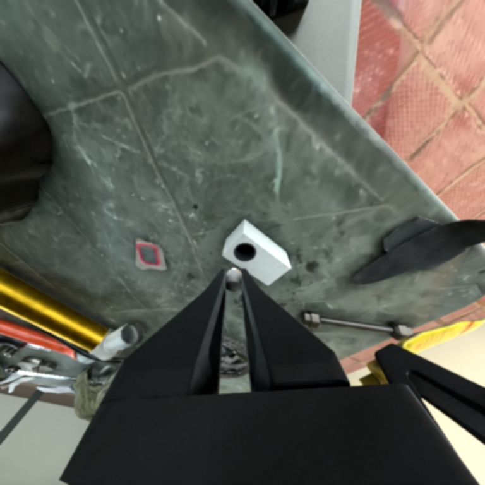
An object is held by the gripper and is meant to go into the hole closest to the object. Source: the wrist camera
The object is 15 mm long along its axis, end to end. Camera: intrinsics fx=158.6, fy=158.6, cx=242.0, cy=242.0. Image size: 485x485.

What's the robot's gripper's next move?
Move the object 7 mm to the right and 8 mm nearer to the camera. Then push it straight in.
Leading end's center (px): (234, 271)
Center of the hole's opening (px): (244, 252)
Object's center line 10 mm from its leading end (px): (233, 281)
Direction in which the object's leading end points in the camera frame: [0.04, -0.54, 0.84]
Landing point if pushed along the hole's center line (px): (236, 259)
